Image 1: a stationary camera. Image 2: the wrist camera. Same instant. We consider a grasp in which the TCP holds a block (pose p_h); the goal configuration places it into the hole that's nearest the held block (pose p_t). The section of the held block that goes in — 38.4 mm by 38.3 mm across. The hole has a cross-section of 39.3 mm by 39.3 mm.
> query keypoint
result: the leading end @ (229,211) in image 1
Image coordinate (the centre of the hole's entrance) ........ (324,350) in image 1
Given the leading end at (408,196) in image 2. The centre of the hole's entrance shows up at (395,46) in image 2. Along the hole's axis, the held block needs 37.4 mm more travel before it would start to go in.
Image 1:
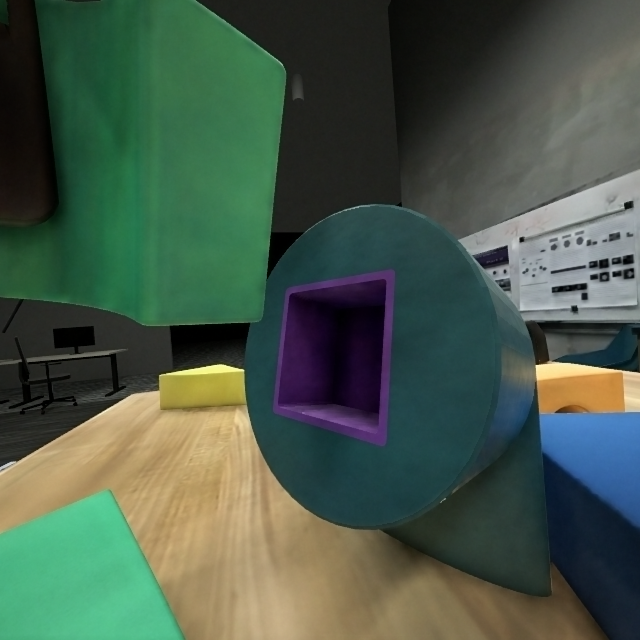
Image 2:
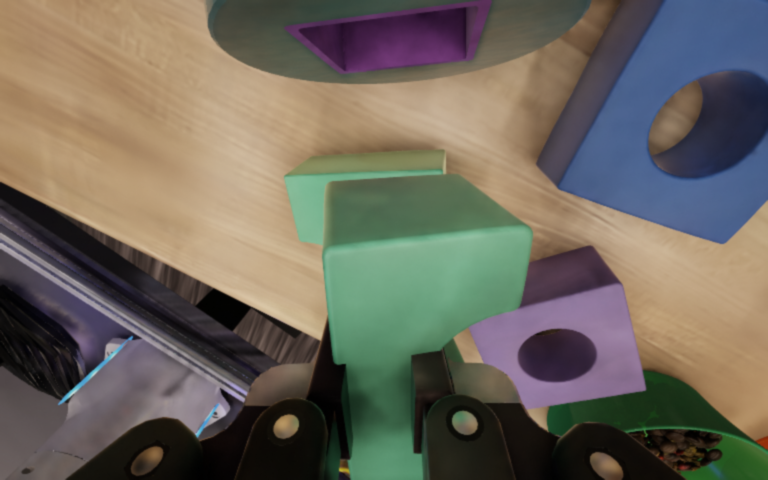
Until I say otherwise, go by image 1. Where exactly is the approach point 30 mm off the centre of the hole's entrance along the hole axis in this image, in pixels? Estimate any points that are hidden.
(234,337)

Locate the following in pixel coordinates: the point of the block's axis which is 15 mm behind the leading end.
(145,190)

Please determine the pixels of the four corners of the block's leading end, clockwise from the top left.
(201,130), (296,71), (268,323), (192,288)

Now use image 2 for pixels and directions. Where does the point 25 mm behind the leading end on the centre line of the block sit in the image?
(408,292)

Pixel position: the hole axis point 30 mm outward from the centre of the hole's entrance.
(400,161)

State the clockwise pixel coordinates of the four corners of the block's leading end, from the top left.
(324,180), (461,170), (536,221), (318,241)

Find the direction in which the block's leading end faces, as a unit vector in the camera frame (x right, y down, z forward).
[-0.04, -0.90, -0.43]

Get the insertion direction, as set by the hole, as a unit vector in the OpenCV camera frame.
[-0.06, -0.97, -0.23]

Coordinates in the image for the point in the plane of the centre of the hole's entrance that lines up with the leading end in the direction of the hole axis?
(400,2)

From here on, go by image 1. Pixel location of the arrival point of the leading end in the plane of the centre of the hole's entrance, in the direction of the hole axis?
(342,266)

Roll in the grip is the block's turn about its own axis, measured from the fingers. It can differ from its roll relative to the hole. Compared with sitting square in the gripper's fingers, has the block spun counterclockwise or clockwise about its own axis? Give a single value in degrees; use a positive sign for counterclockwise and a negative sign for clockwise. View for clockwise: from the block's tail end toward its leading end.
-9

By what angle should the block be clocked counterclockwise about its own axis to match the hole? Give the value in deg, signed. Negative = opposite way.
17

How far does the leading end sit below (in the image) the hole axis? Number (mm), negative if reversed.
-25.5

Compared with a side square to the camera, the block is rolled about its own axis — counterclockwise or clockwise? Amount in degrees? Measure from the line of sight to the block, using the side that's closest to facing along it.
7 deg counterclockwise

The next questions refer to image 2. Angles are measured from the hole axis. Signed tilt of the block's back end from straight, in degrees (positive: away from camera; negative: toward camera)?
+12°

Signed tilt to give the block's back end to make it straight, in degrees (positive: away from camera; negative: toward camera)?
-12°

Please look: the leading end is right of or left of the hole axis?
Right

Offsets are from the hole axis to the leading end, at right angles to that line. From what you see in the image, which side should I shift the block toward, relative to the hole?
The left
